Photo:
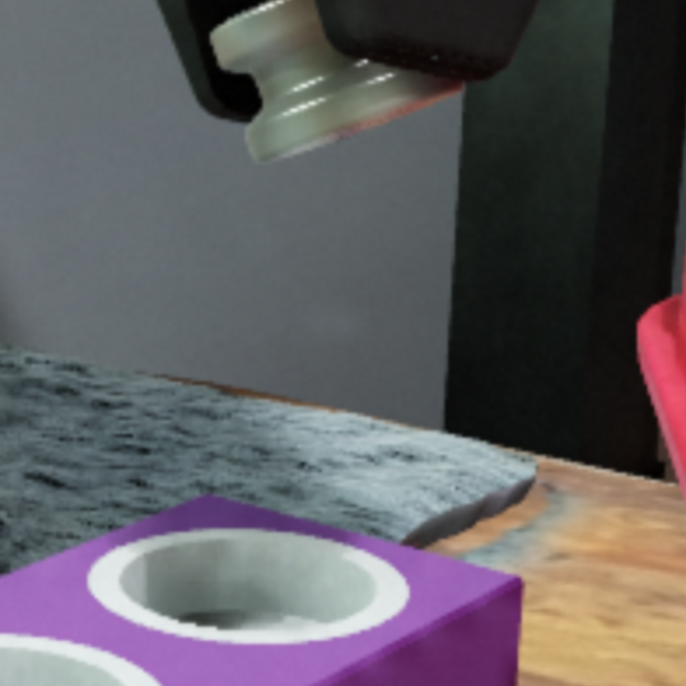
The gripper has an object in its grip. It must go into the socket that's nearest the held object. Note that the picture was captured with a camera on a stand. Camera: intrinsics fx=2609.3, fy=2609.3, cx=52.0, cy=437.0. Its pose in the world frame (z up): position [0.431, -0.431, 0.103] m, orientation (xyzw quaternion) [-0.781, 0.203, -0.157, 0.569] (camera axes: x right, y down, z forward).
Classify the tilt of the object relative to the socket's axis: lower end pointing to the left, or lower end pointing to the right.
right
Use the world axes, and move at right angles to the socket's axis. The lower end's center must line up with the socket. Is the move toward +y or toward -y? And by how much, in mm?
+y, 3.7 mm
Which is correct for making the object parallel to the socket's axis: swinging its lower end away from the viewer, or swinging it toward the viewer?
away
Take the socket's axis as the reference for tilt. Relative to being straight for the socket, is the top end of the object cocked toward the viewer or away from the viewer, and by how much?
Away from the viewer, 13.3°
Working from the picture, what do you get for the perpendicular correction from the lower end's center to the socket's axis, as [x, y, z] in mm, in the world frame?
[-6.2, 3.7, 0.0]
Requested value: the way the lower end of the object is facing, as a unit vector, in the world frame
[0.18, -0.39, -0.90]
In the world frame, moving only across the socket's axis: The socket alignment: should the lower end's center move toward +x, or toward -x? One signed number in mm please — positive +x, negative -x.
-6.2
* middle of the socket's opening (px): [247, 582]
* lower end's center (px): [359, 128]
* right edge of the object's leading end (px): [465, 89]
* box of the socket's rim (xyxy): [119, 539, 377, 630]
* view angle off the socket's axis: 69.3°
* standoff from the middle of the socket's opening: 37.2 mm
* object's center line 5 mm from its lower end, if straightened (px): [363, 62]
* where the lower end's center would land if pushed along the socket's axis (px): [337, 584]
